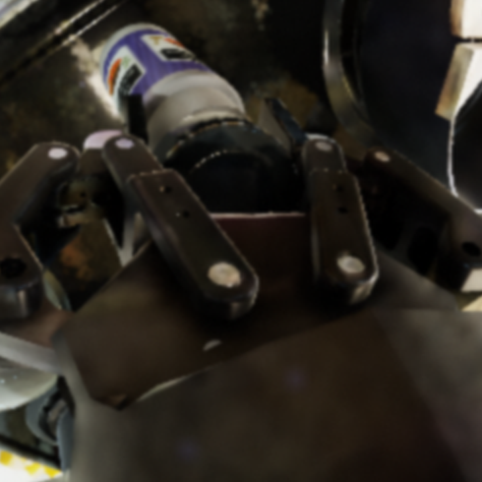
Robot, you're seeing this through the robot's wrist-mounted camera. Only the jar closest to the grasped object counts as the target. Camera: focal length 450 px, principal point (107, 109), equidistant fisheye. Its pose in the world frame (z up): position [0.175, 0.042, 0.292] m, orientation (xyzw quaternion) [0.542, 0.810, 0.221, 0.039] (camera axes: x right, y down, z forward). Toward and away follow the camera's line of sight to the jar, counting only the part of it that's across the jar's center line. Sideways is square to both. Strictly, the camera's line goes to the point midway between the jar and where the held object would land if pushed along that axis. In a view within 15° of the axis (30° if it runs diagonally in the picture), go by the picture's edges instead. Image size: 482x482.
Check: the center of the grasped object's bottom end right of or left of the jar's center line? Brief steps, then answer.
Leading end at (213, 179), jar at (210, 155)
Gap along the axis ≈ 15.5 mm
Pushed straight on, it lands at (197, 156)
Its miss has a component of 11.3 px left
Scale that way ≈ 2.79 px/mm
Offset = 11.3 / 2.79 = 4.1 mm
=> Left
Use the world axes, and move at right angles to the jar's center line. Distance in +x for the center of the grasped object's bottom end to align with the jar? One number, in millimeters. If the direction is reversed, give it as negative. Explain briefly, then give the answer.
Move right ≈ 4.0 mm, along [-0.87, 0.49, 0.00]
Move away from the camera ≈ 3.1 mm, along [0.49, 0.87, 0.00]
x: 4.0 × -0.87 + 3.1 × 0.49 = -2.0 mm
=> -2.0
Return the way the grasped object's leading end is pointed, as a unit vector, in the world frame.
[0.16, 0.27, -0.95]
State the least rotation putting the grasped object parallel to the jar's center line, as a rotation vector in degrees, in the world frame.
[-16, 10, 0]
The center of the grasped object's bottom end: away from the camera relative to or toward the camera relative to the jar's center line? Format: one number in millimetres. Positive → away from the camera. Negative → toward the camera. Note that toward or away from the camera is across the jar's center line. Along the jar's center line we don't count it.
-3.1
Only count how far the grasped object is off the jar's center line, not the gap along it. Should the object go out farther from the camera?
Yes
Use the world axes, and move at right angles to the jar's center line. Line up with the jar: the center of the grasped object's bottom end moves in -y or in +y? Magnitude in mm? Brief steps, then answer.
Move right ≈ 4.0 mm, along [-0.87, 0.49, 0.00]
Move away from the camera ≈ 3.1 mm, along [0.49, 0.87, 0.00]
y: 4.0 × 0.49 + 3.1 × 0.87 = 4.7 mm
=> 4.7 mm +y
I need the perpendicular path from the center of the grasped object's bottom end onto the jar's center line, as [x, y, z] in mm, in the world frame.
[-2.0, 4.7, 0.0]
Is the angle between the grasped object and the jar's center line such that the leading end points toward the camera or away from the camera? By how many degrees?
18° away
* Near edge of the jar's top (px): (183, 117)
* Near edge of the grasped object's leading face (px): (173, 126)
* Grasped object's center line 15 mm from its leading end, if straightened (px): (231, 205)
